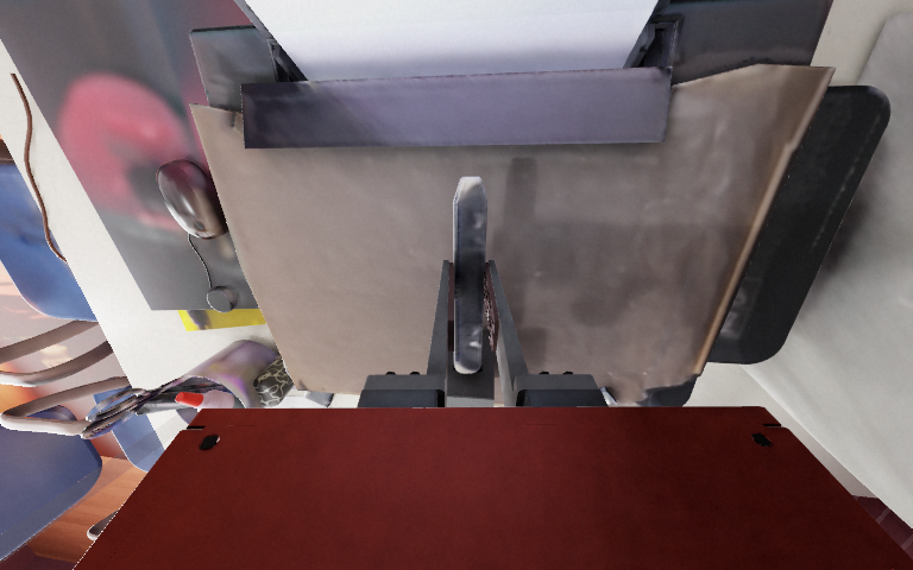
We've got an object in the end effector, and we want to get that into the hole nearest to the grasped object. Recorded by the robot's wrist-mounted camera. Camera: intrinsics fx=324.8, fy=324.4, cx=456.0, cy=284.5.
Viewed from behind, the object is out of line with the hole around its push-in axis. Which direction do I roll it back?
Clockwise
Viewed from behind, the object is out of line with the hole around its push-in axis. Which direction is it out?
Counterclockwise
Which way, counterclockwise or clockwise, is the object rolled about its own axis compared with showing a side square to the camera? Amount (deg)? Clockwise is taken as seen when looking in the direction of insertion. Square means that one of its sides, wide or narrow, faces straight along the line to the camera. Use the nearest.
Counterclockwise, 4.1 degrees
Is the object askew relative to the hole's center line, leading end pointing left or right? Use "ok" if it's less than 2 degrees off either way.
ok
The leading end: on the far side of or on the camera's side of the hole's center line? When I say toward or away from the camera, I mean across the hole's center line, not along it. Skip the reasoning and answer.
Camera's side
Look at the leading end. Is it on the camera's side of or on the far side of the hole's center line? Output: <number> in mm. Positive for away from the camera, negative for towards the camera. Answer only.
-8
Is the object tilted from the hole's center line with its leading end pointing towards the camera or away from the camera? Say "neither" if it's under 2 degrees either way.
neither
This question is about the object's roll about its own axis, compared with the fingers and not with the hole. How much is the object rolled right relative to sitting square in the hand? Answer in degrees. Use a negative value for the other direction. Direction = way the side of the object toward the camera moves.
1.3
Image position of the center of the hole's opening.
(467, 365)
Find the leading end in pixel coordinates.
(467, 370)
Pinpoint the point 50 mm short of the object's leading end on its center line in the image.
(468, 304)
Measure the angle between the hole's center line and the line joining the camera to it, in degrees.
51.8 degrees
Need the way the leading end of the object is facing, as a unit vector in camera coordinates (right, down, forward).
[0.00, 0.91, 0.41]
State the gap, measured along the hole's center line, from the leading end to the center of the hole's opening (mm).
3 mm
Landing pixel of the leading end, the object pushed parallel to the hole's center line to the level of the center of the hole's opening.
(467, 373)
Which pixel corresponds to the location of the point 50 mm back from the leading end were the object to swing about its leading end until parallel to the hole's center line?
(467, 304)
